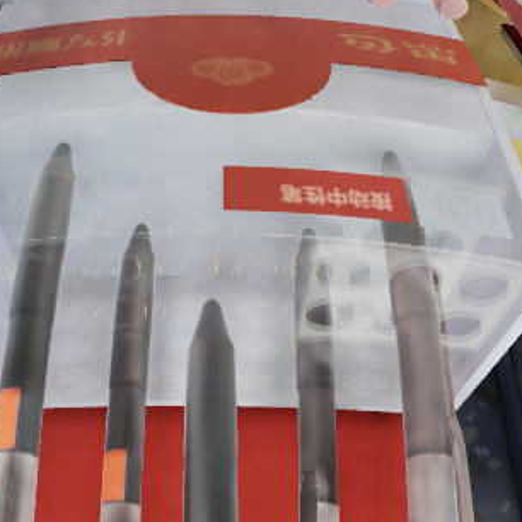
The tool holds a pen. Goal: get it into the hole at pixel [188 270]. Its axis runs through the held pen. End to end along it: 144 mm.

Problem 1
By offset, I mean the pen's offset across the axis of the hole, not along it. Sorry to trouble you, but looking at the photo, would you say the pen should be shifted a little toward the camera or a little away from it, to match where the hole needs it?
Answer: toward
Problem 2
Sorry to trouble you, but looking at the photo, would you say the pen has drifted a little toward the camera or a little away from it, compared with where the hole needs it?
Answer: away
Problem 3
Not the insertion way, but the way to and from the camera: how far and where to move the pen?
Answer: 7 mm closer to the camera
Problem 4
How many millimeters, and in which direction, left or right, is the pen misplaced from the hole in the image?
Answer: 5 mm, right
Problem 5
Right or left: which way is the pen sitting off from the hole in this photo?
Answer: right
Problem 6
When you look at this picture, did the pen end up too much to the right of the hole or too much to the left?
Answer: right
